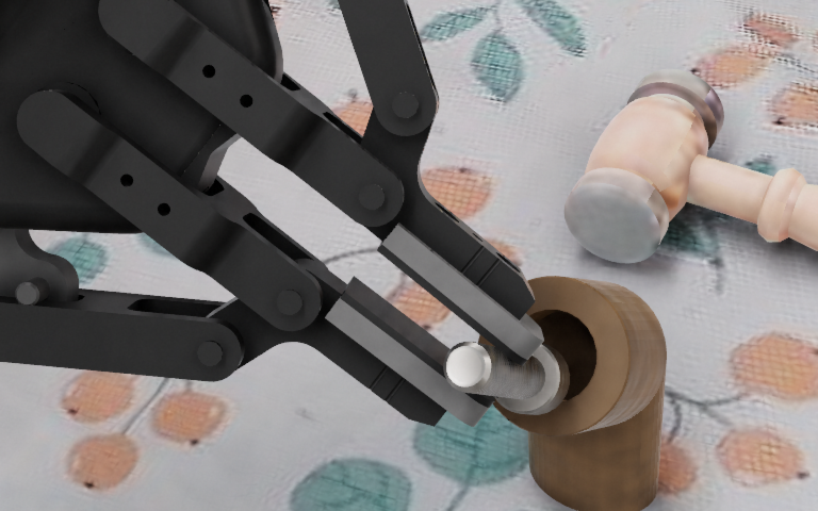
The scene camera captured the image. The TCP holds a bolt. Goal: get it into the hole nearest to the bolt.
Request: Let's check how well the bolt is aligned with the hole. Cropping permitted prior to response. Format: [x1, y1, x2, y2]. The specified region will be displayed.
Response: [420, 260, 660, 500]
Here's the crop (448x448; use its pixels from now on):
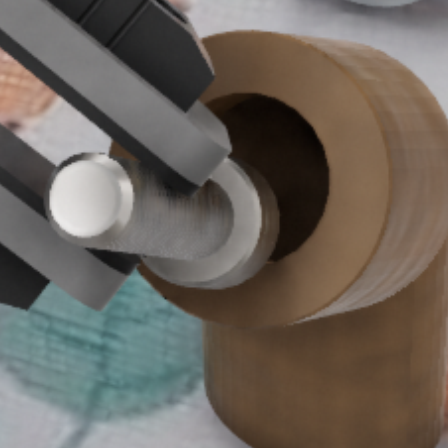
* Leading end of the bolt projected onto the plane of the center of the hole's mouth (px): [222, 221]
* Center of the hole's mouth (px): [245, 179]
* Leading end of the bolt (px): [216, 221]

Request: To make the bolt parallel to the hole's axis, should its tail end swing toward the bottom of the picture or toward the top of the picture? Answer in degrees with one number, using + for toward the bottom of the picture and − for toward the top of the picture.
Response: 4

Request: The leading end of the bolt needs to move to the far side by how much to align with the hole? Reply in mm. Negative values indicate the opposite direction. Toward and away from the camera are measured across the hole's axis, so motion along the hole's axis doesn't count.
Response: -3
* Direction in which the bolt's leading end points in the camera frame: [0.35, 0.13, 0.93]
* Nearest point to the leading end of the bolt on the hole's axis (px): [239, 179]
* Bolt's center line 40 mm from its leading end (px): [114, 203]
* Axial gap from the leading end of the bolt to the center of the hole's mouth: 2 mm

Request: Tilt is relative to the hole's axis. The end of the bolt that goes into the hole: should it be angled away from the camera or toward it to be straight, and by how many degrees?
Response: Toward the camera, 3°

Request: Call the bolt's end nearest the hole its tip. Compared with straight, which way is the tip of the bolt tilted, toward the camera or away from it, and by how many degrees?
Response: Away from the camera, 3°
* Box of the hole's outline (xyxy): [163, 92, 329, 266]
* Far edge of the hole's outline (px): [163, 186]
